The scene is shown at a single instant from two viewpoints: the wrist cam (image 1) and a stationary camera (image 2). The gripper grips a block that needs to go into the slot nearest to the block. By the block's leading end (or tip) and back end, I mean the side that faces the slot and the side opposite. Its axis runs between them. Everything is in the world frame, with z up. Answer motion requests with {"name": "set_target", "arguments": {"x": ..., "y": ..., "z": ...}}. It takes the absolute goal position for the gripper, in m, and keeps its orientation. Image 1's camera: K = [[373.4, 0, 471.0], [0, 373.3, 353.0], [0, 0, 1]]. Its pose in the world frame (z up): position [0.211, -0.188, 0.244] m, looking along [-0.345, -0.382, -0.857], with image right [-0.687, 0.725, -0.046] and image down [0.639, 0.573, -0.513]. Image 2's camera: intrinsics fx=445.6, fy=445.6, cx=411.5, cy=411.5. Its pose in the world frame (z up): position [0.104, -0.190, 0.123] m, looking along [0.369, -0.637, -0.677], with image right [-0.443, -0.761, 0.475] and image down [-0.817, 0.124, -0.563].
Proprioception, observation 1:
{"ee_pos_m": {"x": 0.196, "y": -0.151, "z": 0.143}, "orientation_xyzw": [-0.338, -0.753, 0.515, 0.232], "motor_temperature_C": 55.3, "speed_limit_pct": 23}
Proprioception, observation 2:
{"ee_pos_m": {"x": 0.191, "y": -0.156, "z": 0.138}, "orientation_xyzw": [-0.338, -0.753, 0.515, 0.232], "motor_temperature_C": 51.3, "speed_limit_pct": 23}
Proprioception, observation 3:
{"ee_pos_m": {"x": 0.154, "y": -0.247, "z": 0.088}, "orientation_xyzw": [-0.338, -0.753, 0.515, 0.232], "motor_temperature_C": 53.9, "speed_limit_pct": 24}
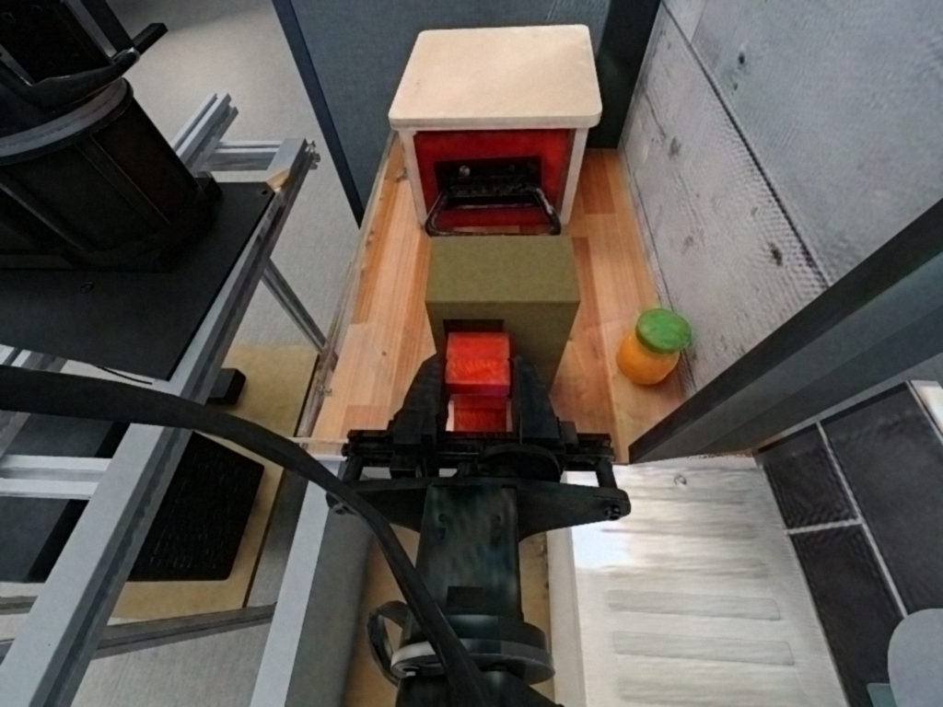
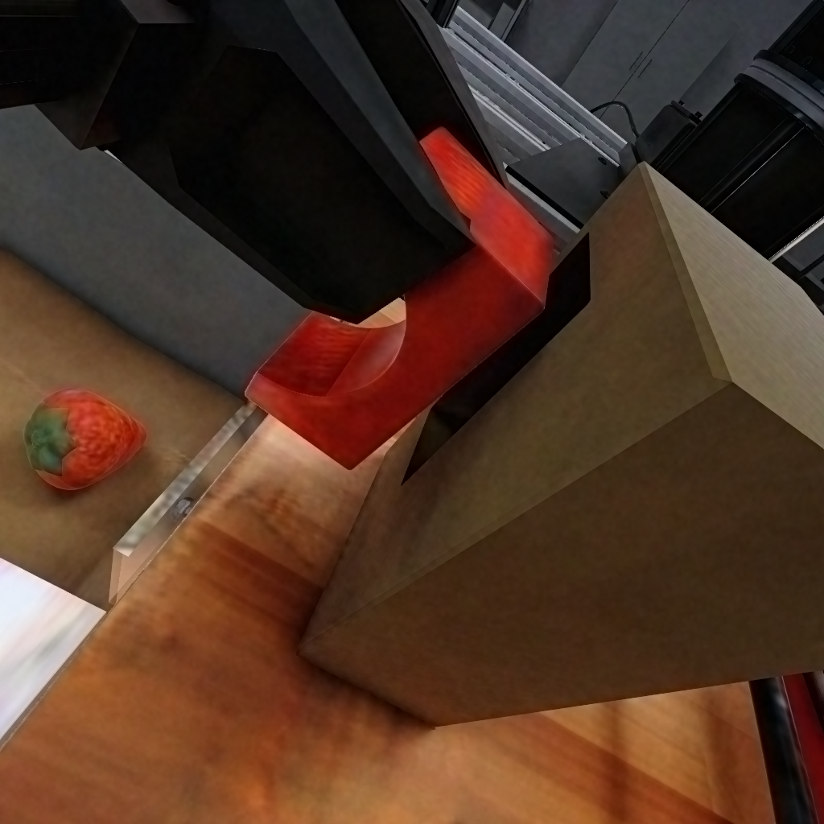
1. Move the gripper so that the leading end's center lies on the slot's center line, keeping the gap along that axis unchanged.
{"name": "set_target", "arguments": {"x": 0.156, "y": -0.249, "z": 0.091}}
